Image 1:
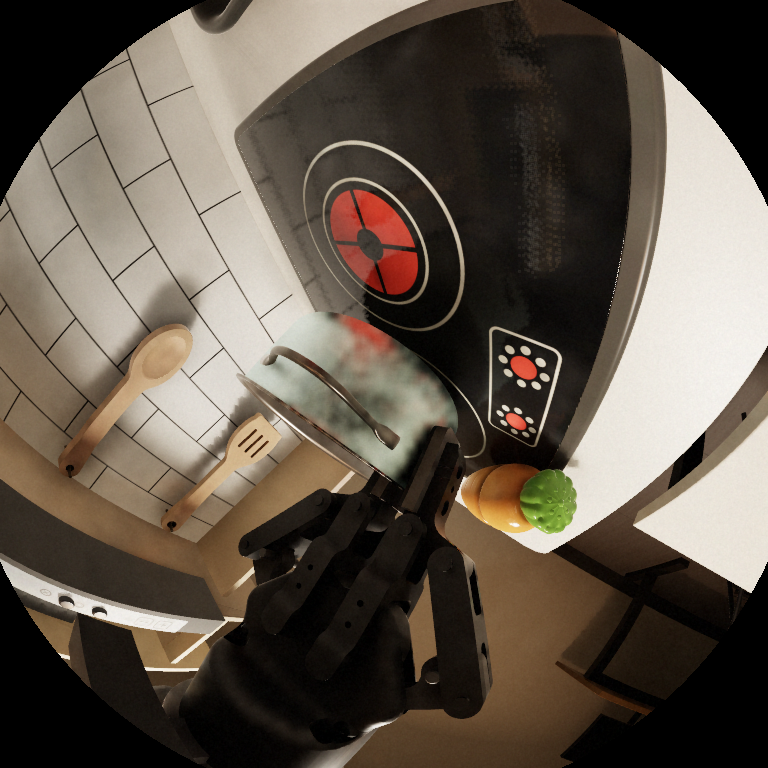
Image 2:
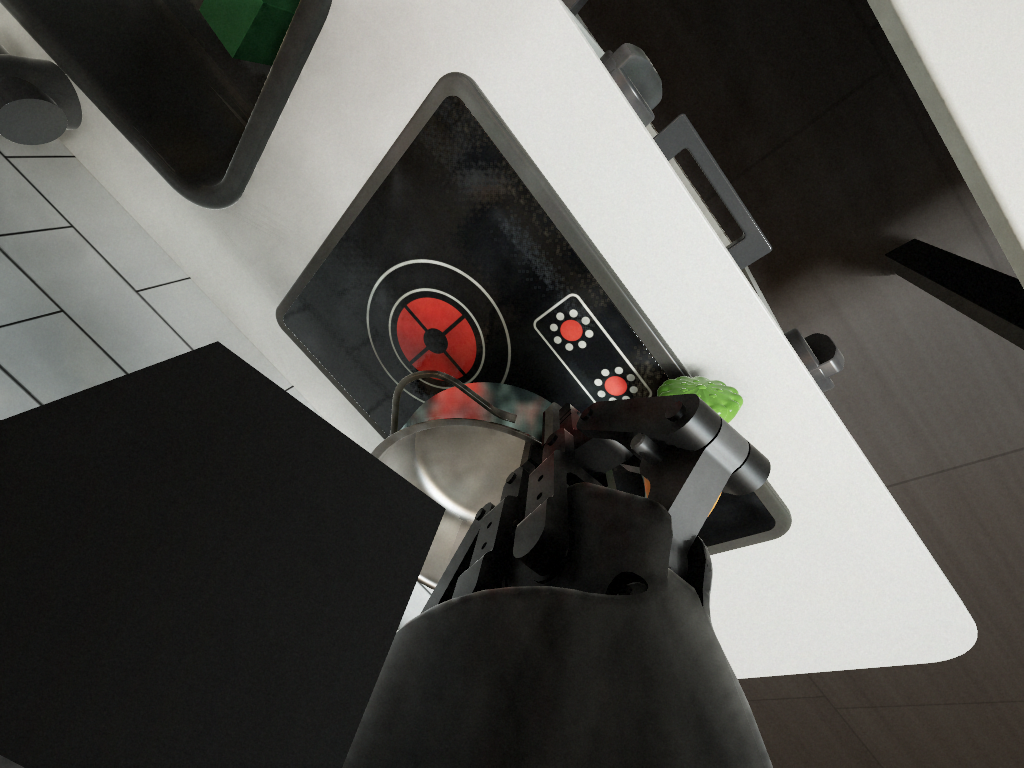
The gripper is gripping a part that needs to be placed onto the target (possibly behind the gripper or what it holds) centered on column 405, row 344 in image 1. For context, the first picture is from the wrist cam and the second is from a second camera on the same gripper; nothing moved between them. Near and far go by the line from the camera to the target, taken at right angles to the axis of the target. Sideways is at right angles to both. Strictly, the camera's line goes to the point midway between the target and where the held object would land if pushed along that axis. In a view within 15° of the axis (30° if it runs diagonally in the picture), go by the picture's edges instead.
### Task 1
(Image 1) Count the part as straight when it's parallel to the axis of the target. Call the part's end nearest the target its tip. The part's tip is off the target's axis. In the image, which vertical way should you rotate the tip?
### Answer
Down

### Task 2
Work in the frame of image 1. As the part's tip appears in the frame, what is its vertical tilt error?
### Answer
Tip tilted up

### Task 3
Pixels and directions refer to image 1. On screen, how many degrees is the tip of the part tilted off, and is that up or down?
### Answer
10°, up

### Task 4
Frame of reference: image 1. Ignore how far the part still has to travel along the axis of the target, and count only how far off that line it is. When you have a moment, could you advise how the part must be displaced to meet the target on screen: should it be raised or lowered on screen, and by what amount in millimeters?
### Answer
Raised, 1.5 mm

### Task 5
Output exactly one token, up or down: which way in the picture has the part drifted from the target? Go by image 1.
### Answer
down

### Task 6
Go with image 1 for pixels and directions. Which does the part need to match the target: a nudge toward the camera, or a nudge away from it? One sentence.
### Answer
It needs a nudge toward the camera.
